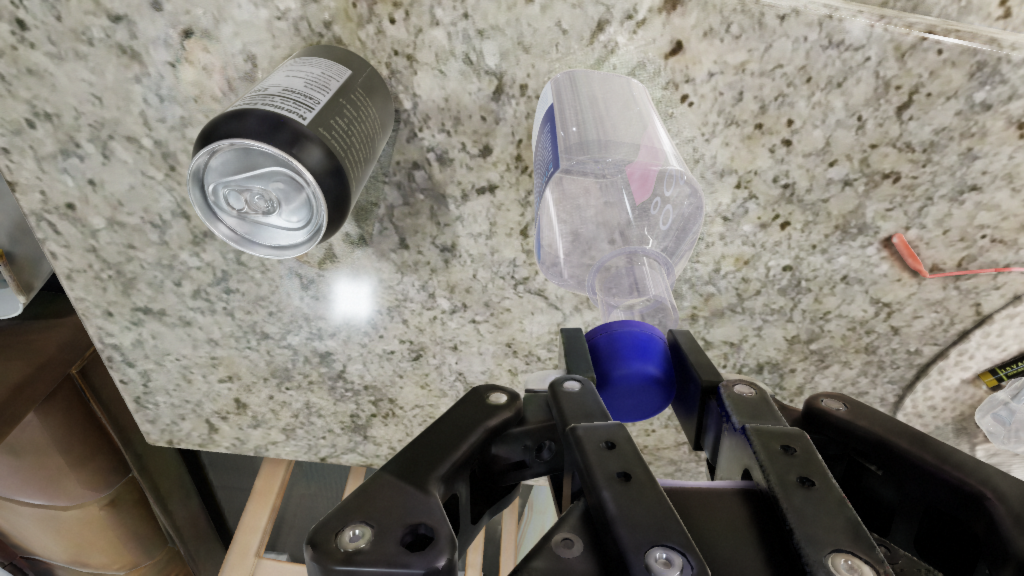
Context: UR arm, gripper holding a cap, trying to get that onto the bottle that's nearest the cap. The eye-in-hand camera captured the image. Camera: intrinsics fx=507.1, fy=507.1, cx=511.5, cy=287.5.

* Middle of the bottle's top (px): (640, 322)
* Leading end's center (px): (620, 350)
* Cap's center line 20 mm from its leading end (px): (629, 401)
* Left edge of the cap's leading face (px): (576, 358)
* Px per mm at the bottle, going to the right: 3.1
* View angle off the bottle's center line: 45°
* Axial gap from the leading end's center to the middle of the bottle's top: 5 mm
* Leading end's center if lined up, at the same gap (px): (643, 333)
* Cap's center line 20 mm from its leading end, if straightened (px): (630, 398)
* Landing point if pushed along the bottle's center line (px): (618, 339)

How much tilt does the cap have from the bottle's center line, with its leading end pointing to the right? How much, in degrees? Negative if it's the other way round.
1

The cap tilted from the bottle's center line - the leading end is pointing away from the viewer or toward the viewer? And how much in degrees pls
Toward, 4°

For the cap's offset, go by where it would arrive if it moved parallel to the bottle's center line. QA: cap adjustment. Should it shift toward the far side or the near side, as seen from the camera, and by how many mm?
Near side, 6 mm

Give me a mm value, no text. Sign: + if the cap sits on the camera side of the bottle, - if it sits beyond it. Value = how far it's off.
-6
